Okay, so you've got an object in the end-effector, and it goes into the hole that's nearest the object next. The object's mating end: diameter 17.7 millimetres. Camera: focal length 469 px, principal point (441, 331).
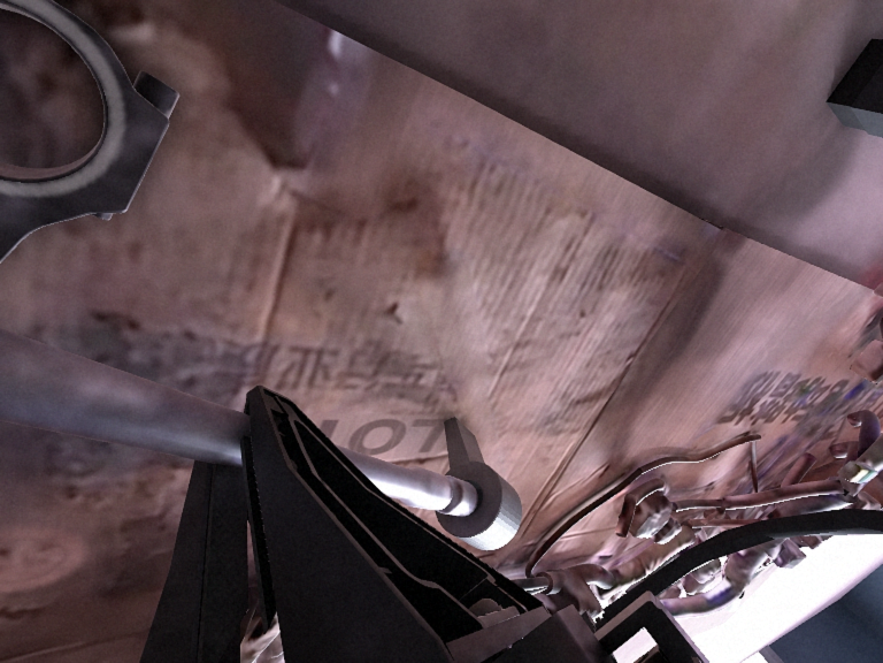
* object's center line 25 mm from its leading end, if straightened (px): (441, 483)
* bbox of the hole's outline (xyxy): [451, 479, 482, 515]
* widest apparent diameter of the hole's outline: 36 px
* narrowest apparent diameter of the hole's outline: 30 px
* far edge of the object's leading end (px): (449, 489)
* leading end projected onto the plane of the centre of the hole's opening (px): (465, 500)
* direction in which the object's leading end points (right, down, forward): [0.34, 0.39, 0.86]
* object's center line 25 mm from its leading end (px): (447, 494)
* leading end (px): (462, 498)
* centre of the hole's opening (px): (467, 497)

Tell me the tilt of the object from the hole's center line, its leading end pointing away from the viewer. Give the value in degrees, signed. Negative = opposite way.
14

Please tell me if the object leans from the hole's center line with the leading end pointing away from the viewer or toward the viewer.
away
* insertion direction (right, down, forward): [0.46, 0.55, 0.70]

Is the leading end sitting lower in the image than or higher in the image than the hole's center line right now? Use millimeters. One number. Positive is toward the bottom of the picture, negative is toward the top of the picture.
2

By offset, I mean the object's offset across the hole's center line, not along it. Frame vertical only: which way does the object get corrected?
Toward the top
